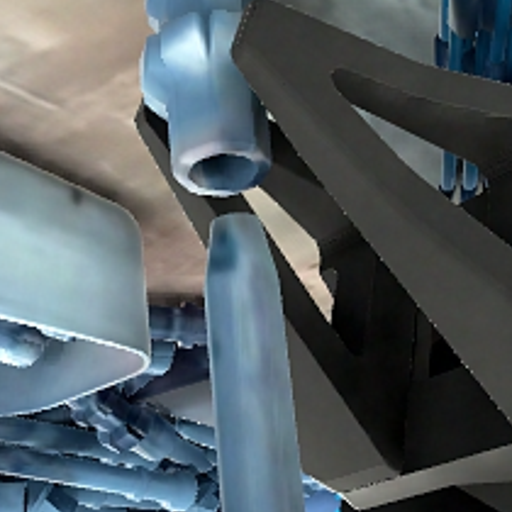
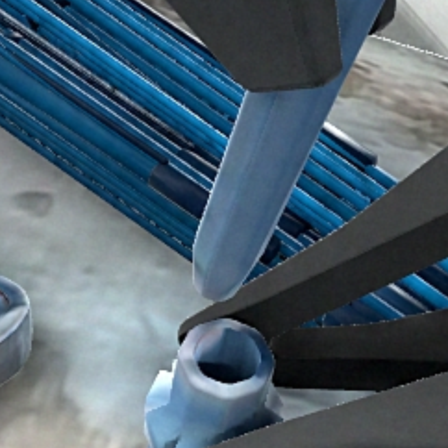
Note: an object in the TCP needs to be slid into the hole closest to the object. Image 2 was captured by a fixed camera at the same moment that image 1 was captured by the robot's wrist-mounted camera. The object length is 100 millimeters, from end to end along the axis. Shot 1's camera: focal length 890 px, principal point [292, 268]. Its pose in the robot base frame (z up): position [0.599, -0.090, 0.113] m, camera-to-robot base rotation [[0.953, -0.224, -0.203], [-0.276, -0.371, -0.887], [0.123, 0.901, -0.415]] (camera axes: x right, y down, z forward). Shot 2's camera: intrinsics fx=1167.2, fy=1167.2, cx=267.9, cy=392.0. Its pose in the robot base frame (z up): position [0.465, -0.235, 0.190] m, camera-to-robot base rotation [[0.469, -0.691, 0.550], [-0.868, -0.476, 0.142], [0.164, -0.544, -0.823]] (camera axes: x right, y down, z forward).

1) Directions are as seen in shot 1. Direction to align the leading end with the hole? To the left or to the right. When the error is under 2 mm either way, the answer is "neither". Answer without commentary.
neither

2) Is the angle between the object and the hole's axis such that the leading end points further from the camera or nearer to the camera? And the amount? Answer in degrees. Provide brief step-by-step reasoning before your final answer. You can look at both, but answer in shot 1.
If it were straight, the object would be seen about 62° from end-on
It's seen about 70° from end-on
Its back end leans 70 - 62 = 8° further from the camera, so its leading end points nearer to the camera
Answer: Nearer, 8 degrees

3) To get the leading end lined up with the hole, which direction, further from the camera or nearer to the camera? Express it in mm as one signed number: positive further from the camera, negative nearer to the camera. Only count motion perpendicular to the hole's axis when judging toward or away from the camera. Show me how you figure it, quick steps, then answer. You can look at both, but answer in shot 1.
Shot 1: leading end at [235, 221], hole at [223, 172]
Shot 2: leading end at [215, 282], hole at [227, 355]
Let g be the gap along the axis, d the offset away from shot 1's camera, and s the offset to the right in shot 1
s ≈ 1.0 mm
In shot 1 it looks 6.9 mm out along the axis: 0.86 g + 0.52 d = 6.9
In shot 2 it looks 10.3 mm out along the axis: 0.59 g - 0.47 d + 0.66 s = 10.3
Solving: g = 11.6 mm, d = -5.9 mm
Answer: 5.9
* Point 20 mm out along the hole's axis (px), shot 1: [236, 293]
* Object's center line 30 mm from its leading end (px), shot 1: [256, 437]
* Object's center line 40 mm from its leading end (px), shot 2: [288, 107]
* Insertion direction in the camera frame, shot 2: [-0.16, 0.54, 0.82]
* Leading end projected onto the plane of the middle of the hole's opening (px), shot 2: [206, 328]
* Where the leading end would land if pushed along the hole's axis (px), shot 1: [227, 150]
